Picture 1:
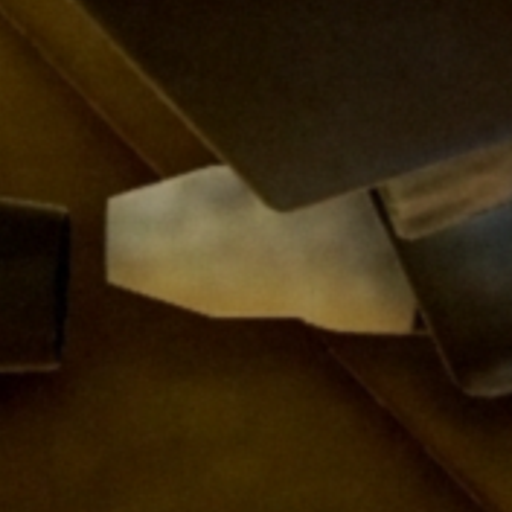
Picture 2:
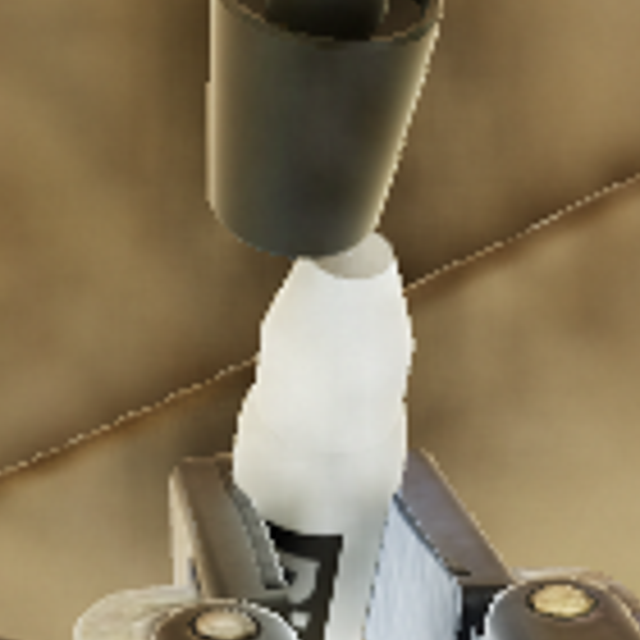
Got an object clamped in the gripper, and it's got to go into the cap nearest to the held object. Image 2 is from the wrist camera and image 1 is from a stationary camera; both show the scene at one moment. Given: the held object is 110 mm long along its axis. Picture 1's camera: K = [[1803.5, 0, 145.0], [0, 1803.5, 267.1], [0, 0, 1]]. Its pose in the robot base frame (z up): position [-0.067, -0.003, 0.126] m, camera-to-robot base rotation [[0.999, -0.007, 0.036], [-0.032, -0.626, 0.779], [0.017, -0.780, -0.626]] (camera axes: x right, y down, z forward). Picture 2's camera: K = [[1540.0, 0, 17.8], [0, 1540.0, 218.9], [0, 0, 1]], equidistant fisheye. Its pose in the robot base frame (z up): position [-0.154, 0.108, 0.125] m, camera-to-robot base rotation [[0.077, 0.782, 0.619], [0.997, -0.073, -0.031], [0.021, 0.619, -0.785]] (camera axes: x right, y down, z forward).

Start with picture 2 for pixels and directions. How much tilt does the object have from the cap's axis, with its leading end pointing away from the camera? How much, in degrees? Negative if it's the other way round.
1.5
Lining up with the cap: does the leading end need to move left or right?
Left
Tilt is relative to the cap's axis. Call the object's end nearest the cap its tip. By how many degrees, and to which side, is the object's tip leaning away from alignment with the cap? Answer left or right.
2.7 degrees, left
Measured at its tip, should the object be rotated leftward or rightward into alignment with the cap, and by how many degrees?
Rightward, 2.7°
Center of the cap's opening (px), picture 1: [59, 288]
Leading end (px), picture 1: [108, 240]
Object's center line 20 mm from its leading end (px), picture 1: [318, 241]
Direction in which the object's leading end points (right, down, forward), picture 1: [-1.00, -0.01, 0.03]
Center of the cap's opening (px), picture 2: [294, 203]
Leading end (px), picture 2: [349, 252]
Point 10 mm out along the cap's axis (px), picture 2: [279, 288]
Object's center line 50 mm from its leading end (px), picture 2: [294, 604]
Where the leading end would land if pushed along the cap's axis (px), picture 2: [357, 216]
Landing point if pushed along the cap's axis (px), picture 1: [64, 237]
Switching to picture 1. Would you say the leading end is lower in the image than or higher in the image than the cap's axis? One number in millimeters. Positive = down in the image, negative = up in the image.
-4.8
